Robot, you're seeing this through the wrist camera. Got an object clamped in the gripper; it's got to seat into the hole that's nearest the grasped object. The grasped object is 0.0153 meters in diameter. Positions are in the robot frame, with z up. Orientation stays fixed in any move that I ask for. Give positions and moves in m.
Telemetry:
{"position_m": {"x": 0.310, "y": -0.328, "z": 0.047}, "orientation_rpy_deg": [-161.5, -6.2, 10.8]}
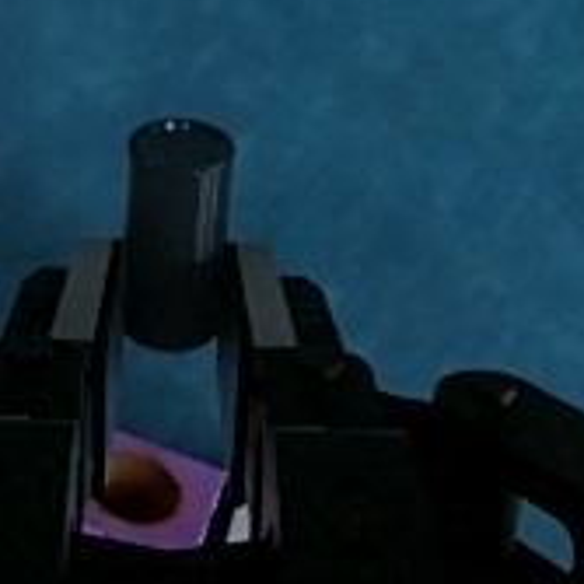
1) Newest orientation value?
[-161.5, -6.2, 10.8]
